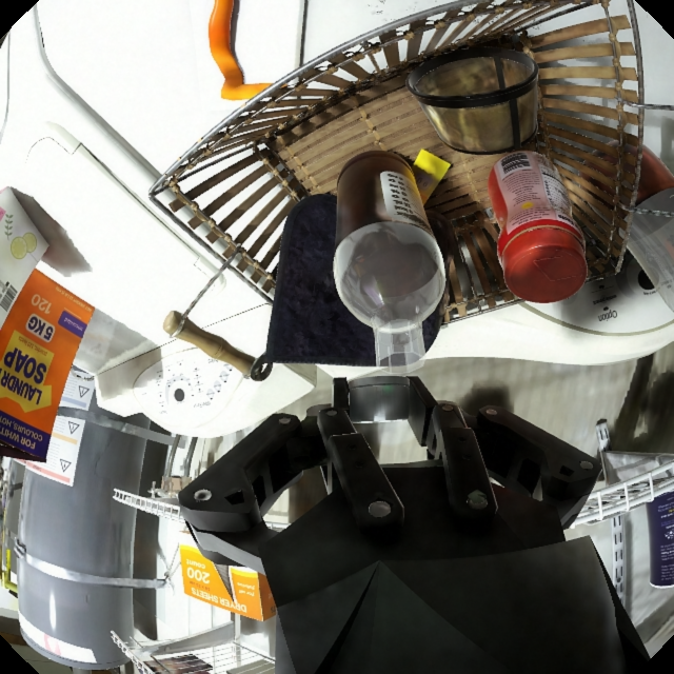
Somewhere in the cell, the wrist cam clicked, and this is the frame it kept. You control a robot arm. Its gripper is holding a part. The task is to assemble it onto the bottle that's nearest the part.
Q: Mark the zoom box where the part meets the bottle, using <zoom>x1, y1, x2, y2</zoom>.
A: <zoom>260, 300, 430, 470</zoom>
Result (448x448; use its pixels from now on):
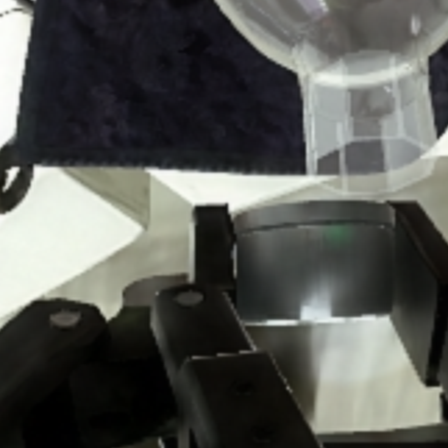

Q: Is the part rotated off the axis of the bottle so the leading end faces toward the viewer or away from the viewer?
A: toward

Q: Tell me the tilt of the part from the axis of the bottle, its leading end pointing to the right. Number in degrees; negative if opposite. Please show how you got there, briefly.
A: Leading end at [313, 214]
20 mm back along its center line: [318, 317]
If it were straight, that would be at [318, 313]
The difference has a component of 1.5 px to the left
At about 5.37 px/mm, that's 1.5 / 5.37 = 0.3 mm
Its rear end leans asin(0.3 / 20) = 1° that way, so its leading end points to the right
=> 1

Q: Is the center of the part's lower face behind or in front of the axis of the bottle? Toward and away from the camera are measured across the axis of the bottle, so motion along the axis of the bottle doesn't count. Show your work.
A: Leading end at [313, 214], bottle at [372, 167]
Gap along the axis ≈ 7.4 mm
Pushed straight on, it lands at [311, 179]
Its miss has a component of 6.5 px away from the viewer
Scale that way ≈ 2.28 px/mm
Offset = 6.5 / 2.28 = 2.9 mm
=> behind

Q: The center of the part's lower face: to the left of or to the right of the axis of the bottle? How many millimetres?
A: left, 12.1 mm

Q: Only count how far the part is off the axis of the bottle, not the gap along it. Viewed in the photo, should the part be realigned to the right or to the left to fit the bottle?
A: Right
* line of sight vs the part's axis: 81°
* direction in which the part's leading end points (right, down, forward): [-0.03, -0.95, 0.30]
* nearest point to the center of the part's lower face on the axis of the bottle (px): [376, 202]
